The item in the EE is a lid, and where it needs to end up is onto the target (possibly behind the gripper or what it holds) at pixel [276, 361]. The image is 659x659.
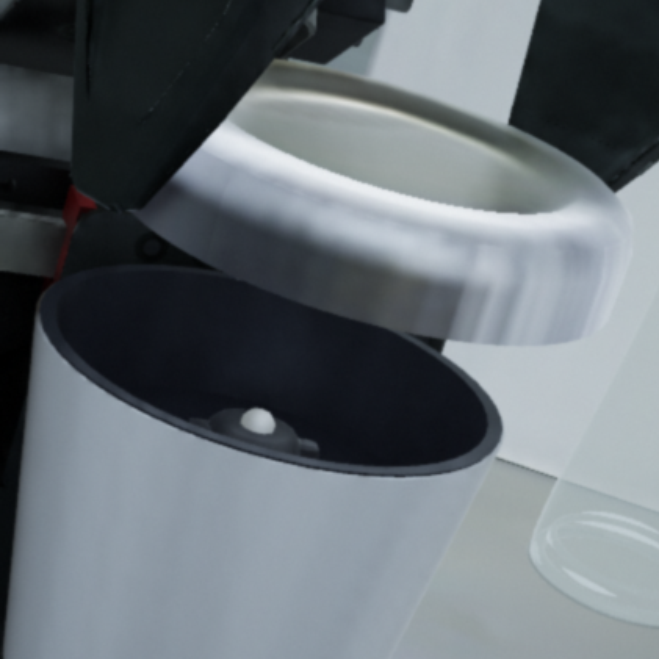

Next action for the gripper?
Move the lid 6.1 mm left and 1.2 mm away from the camera. Then slide it straight on.
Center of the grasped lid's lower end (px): (365, 234)
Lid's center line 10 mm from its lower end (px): (387, 160)
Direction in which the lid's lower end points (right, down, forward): [-0.29, 0.90, 0.31]
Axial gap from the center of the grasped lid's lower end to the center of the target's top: 20.1 mm
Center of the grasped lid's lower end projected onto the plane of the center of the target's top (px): (321, 377)
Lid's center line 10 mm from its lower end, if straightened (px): (388, 160)
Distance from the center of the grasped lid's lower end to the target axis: 6.3 mm
